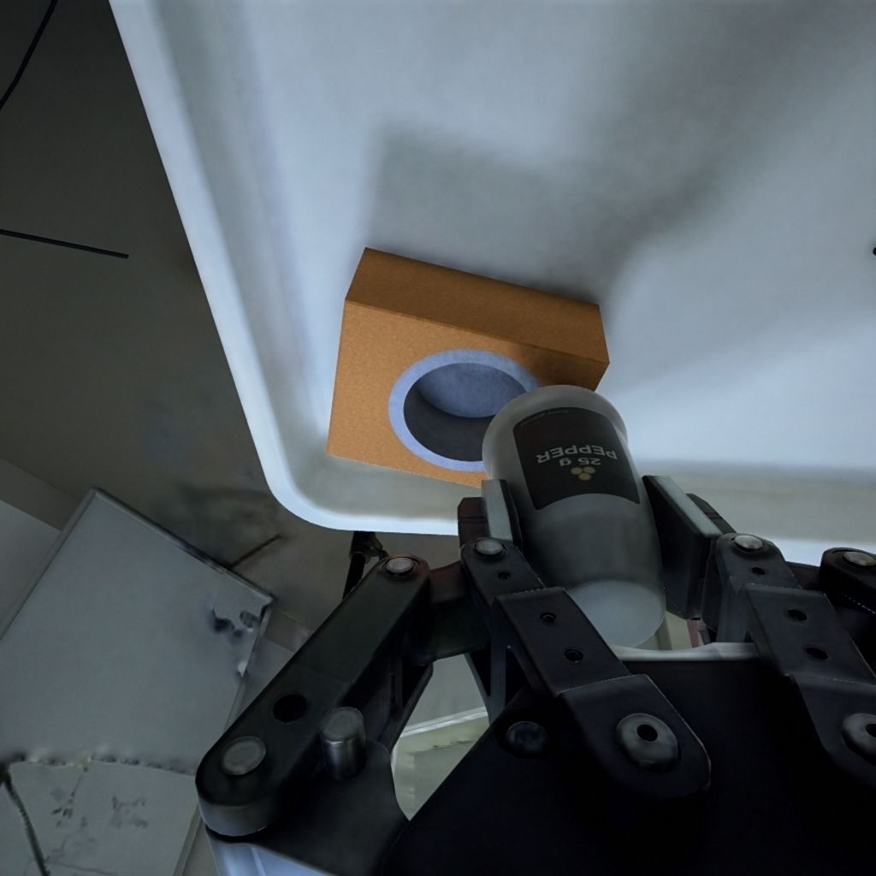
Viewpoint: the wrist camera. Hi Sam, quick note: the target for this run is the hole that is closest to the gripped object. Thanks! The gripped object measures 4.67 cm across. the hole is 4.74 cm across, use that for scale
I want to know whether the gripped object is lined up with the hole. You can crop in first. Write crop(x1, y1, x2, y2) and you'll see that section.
crop(350, 220, 840, 710)
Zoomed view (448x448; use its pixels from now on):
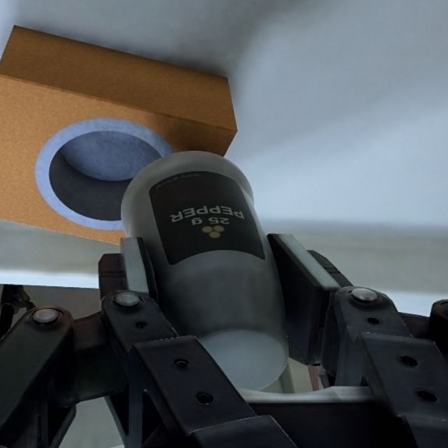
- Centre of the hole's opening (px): (107, 179)
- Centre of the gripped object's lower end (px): (185, 207)
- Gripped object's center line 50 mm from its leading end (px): (215, 308)
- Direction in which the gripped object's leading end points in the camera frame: [0.00, -0.55, 0.84]
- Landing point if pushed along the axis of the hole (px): (183, 171)
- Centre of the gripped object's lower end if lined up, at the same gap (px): (104, 214)
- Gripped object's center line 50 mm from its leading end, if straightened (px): (193, 328)

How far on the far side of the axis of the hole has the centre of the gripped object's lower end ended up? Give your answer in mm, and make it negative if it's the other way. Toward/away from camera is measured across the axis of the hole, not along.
-4.4

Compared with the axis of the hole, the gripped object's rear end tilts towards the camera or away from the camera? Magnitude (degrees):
Towards, 10°

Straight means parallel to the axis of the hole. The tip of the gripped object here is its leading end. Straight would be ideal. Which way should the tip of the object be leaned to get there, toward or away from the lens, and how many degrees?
Toward the lens, 10°
